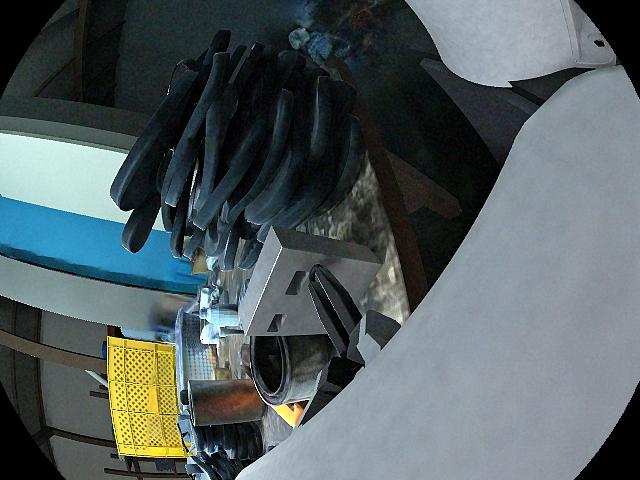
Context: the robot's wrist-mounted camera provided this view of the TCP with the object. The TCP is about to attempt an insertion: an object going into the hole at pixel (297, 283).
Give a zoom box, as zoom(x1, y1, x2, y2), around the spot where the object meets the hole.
zoom(210, 170, 390, 350)
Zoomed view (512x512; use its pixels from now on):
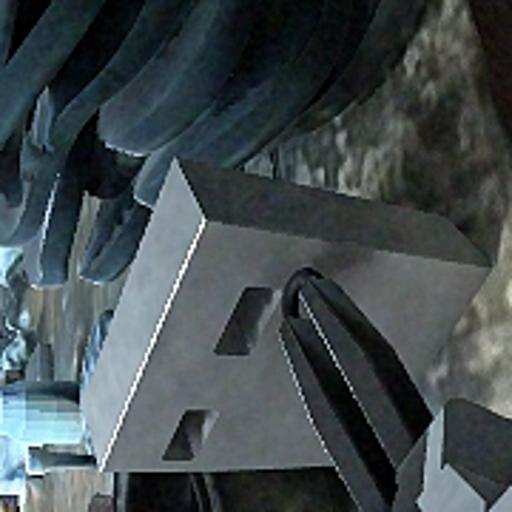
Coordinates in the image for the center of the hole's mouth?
[247, 322]
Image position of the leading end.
[291, 280]
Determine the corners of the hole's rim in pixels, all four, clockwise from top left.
[245, 285], [284, 290], [249, 356], [211, 354]
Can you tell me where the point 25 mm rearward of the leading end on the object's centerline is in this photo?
[333, 354]
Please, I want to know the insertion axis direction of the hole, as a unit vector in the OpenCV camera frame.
[-0.40, -0.53, 0.75]
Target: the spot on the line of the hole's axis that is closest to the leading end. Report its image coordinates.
[249, 327]
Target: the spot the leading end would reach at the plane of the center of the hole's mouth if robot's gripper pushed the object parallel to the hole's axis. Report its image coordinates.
[289, 275]
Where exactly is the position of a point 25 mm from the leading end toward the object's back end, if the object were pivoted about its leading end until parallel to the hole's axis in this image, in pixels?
[338, 356]
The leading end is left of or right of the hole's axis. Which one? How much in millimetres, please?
14 mm right
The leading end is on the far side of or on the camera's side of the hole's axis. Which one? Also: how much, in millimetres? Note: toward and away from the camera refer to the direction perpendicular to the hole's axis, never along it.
7 mm to the camera's side
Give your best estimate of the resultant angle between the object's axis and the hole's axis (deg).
3.4
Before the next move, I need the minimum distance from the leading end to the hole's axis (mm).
15
